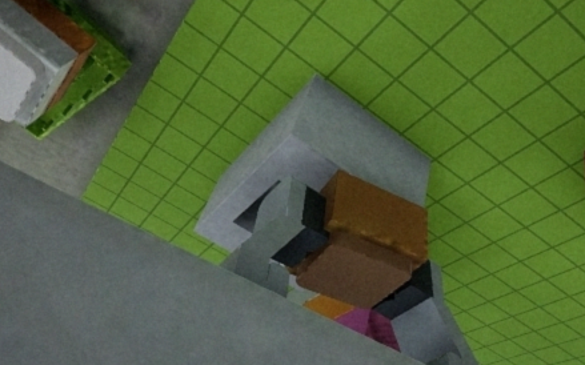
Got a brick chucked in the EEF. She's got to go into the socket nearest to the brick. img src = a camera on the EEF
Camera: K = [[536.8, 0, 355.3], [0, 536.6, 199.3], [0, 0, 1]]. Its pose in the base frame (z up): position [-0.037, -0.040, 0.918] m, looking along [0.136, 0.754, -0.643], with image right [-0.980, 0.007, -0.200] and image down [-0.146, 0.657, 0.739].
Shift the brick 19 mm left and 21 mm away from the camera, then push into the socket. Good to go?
No. Tilt the brick's rear end 7° left, pivoting on its leading end. Twist it 7° clockwise, as seen from its rear end. Then make that move, and slide it straight in.

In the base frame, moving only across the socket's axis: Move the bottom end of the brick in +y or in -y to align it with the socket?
+y

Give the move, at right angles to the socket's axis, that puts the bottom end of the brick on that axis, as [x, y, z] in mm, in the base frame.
[23.9, 16.2, 0.0]

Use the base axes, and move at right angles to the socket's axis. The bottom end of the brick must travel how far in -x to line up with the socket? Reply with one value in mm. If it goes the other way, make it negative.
-24

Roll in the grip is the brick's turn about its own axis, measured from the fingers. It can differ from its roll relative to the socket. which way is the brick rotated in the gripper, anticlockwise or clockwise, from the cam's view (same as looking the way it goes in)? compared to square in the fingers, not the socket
anticlockwise

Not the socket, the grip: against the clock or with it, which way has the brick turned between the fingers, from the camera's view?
against

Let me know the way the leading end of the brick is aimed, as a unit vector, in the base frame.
[0.12, -0.01, -0.99]

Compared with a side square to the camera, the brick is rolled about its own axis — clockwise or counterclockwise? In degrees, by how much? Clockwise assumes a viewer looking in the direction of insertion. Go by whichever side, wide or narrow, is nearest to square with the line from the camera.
Clockwise, 27°
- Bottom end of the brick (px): (358, 216)
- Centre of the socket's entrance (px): (294, 226)
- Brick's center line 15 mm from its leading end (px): (354, 255)
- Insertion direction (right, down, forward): [0.20, -0.74, 0.64]
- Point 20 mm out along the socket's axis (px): (277, 273)
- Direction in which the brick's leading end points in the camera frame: [0.08, -0.76, 0.65]
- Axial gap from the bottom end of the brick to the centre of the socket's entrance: 4 mm
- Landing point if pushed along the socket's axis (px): (360, 207)
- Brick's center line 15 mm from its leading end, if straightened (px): (348, 254)
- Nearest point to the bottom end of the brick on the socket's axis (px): (291, 235)
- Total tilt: 7°
